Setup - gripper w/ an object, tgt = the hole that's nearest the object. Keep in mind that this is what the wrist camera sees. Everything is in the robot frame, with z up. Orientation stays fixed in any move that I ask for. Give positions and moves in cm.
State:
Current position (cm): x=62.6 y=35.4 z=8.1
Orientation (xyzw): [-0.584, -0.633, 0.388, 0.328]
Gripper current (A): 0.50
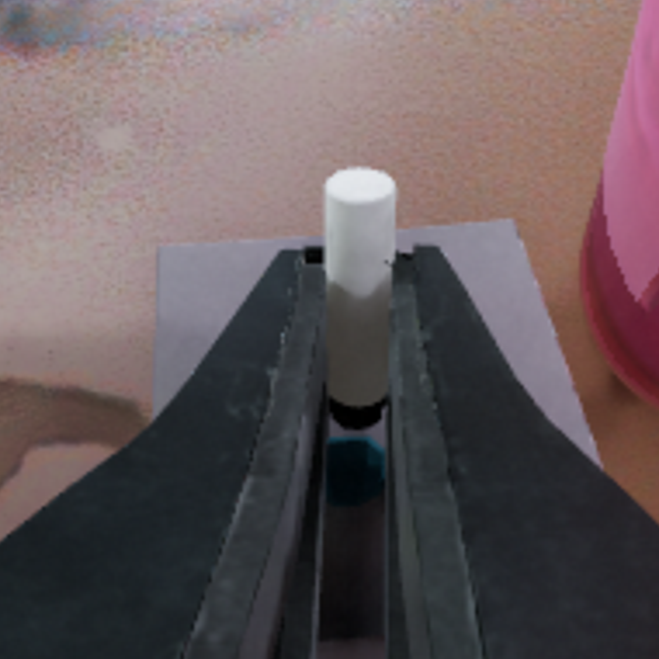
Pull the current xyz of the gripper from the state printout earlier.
x=62.6 y=35.4 z=8.1
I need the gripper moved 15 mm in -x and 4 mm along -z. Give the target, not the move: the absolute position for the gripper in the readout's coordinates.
x=61.1 y=35.4 z=7.7
